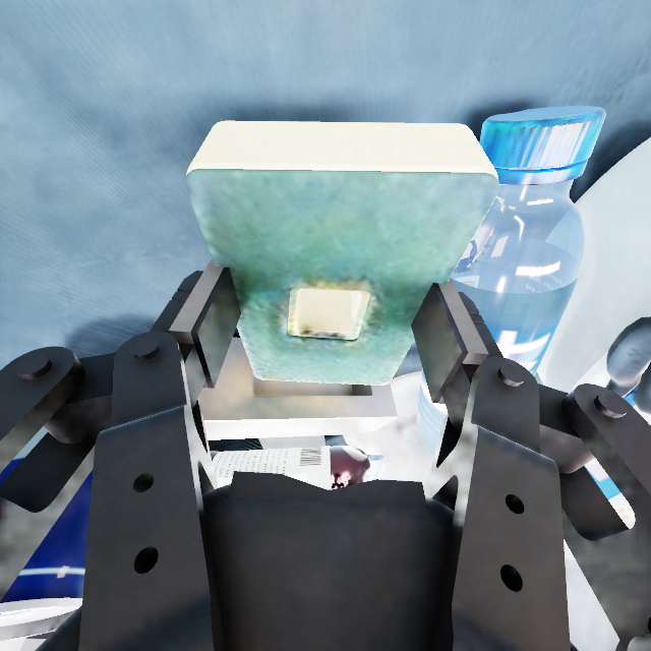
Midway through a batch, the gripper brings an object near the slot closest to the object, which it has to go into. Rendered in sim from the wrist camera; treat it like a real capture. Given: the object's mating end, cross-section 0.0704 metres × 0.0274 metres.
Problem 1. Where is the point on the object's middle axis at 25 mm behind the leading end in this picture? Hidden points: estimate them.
[324, 334]
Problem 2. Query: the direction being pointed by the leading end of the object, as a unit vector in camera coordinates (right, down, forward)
[-0.05, 0.58, 0.81]
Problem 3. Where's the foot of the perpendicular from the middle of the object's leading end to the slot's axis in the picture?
[322, 361]
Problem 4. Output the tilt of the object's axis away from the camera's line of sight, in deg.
29
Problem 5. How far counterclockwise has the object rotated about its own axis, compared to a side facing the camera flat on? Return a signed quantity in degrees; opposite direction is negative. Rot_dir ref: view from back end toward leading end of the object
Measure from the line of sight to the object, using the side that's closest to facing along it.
+2
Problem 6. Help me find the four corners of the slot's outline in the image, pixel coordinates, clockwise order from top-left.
[252, 347], [364, 354], [373, 395], [251, 395]
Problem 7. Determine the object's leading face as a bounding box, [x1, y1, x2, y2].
[257, 336, 385, 386]
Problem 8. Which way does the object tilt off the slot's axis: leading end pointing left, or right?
right
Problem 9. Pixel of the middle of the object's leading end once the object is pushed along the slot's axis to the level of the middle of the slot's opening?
[314, 371]
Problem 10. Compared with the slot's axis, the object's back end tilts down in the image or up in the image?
up
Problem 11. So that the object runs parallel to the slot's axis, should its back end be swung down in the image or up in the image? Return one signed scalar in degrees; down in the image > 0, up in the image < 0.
+2
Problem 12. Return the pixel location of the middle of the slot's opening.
[314, 372]
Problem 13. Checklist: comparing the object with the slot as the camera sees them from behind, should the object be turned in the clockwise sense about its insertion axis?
No
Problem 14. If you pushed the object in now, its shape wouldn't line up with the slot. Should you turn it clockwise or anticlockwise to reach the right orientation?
Turn it anticlockwise.
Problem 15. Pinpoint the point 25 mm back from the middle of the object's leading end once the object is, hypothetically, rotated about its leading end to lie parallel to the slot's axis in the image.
[339, 337]
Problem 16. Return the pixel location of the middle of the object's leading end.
[322, 360]
